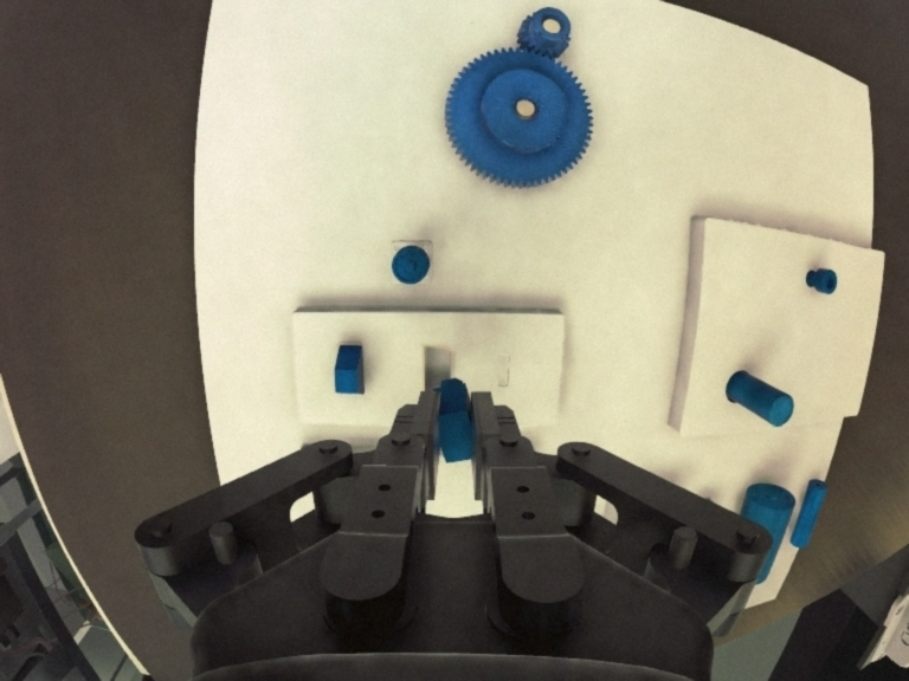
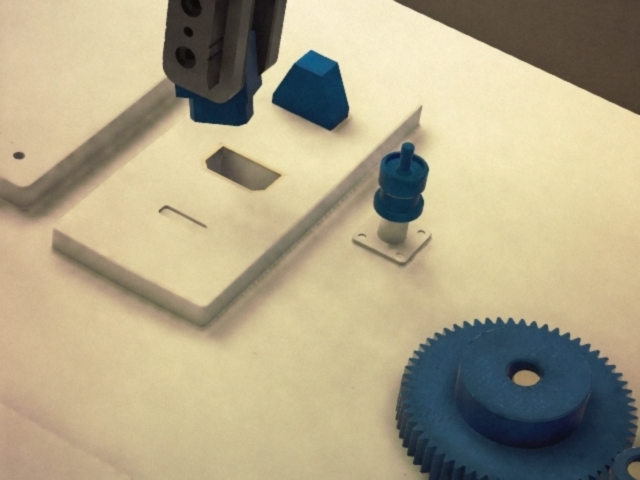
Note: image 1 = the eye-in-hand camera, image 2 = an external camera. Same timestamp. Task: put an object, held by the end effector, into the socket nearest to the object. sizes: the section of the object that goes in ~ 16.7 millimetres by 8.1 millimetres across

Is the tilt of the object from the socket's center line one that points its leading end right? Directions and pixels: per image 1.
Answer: Yes
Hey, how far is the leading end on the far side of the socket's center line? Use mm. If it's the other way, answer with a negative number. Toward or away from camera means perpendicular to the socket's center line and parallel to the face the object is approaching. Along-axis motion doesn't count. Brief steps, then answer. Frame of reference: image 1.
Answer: Image 1: leading end at x=456, y=396, socket at x=438, y=369
Image 2: leading end at x=220, y=117, socket at x=241, y=169
Let g be the gap along the axis, d the offset away from image 1's camera, and s the offset to the right in image 1
s ≈ 5.7 mm
In image 1 it looks 11.0 mm out along the axis: 0.29 g + 0.96 d - 0.05 s = 11.0
In image 2 it looks 13.4 mm out along the axis: 0.77 g + 0.22 d - 0.59 s = 13.4
Solving: g = 20.2 mm, d = 5.7 mm
So: 5.7
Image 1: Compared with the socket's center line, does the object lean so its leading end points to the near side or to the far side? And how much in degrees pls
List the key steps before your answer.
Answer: If it were straight, the object would be seen about 20° from end-on
It's seen about 34° from end-on
Its tail end leans 34 - 20 = 14° to the far side, so its leading end points to the near side
So: Near side, 14°
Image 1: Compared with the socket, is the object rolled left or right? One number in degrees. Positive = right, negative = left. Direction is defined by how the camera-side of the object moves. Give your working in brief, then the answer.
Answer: Across its leading end, its midline runs from x=446, y=398 to x=466, y=394
Matched to the socket, that would run from x=445, y=396 to x=466, y=396
So it's rolled about 14° left
So: -14
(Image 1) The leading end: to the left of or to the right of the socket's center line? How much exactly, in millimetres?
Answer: Right, 5.7 mm
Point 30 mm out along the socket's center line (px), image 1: x=440, y=393
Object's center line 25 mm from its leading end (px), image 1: x=456, y=437
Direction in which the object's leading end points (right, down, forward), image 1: [0.01, -0.45, 0.89]
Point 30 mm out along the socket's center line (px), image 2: x=252, y=85
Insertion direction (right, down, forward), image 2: [-0.12, 0.75, 0.65]
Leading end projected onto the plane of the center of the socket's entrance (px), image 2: x=214, y=173
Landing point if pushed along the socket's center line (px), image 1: x=453, y=380
